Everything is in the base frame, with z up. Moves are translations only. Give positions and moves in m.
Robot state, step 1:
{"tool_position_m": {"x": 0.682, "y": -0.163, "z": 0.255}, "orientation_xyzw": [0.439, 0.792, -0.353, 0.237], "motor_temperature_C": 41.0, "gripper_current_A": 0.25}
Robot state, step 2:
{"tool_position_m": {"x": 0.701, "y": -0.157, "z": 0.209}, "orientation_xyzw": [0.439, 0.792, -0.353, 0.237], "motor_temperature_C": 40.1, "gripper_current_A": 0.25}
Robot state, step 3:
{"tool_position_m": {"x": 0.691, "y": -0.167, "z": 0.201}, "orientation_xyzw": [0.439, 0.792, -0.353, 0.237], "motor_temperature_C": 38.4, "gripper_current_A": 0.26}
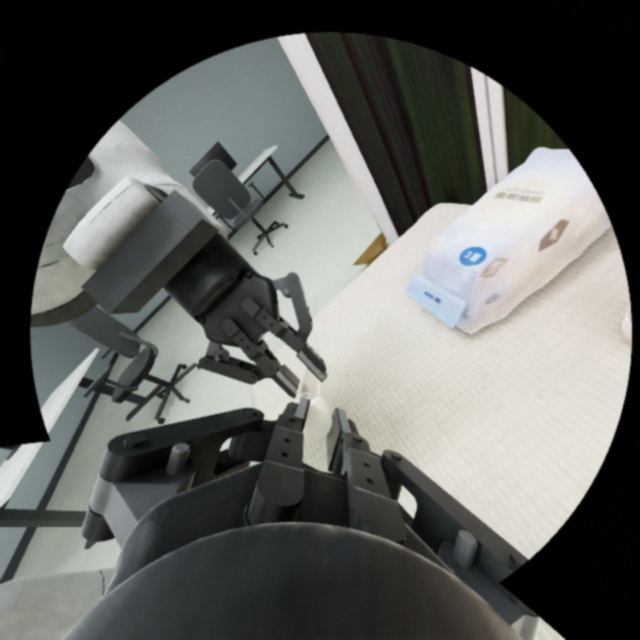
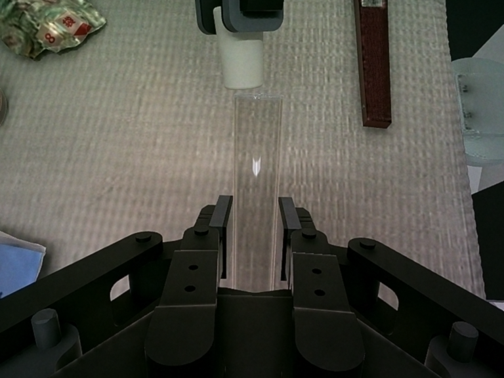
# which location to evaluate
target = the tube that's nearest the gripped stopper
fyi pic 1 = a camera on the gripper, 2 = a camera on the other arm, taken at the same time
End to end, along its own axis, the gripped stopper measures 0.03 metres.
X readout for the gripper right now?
0.691 m
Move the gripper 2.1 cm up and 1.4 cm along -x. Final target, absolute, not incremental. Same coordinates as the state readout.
{"x": 0.677, "y": -0.167, "z": 0.222}
